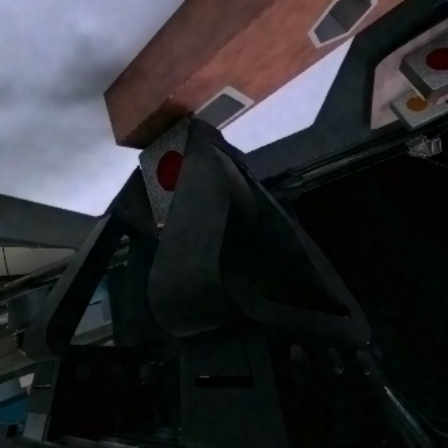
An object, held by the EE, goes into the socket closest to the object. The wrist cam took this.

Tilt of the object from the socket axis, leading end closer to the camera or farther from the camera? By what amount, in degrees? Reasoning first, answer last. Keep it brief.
If it were straight, the object would be seen about 62° from end-on
It's seen about 64° from end-on
Its rear end leans 64 - 62 = 2° farther from the camera, so its leading end points closer to the camera
Answer: 2° closer
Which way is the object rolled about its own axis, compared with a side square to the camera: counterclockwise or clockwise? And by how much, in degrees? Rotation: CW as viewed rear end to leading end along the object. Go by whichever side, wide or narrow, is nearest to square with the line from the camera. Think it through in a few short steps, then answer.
Across its leading end, its midline runs from [150, 156] to [199, 118]
Square to the camera, that would run from [140, 151] to [206, 125]
So it's rolled about 33° counterclockwise
Answer: 33° counterclockwise
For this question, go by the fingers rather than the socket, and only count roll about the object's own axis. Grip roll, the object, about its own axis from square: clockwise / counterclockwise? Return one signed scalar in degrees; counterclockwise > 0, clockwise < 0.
-3
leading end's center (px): [173, 138]
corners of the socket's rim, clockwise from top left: [165, 138], [223, 92], [246, 105], [192, 145]
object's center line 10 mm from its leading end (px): [179, 155]
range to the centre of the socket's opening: 13.5 cm
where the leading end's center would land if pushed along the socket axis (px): [171, 135]
